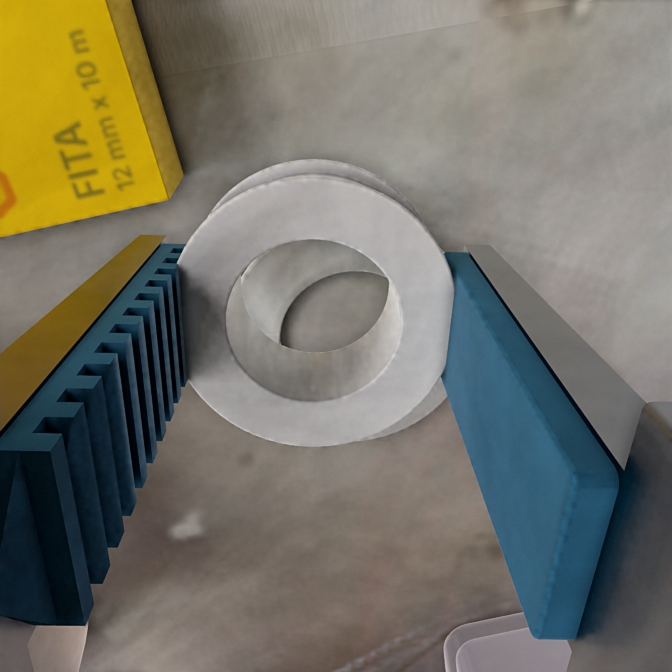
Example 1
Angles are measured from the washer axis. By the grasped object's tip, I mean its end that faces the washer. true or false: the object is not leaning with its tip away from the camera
false
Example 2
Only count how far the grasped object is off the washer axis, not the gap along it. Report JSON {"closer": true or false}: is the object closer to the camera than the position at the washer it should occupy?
{"closer": true}
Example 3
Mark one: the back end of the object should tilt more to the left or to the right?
right
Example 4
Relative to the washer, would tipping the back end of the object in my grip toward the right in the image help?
Yes
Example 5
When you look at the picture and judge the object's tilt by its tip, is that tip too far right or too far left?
The tip is too far right.
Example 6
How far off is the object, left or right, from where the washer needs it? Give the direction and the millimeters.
3.5 mm left
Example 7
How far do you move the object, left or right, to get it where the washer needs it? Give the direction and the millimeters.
3.5 mm right
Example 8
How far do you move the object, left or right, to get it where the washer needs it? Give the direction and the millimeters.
3.5 mm right
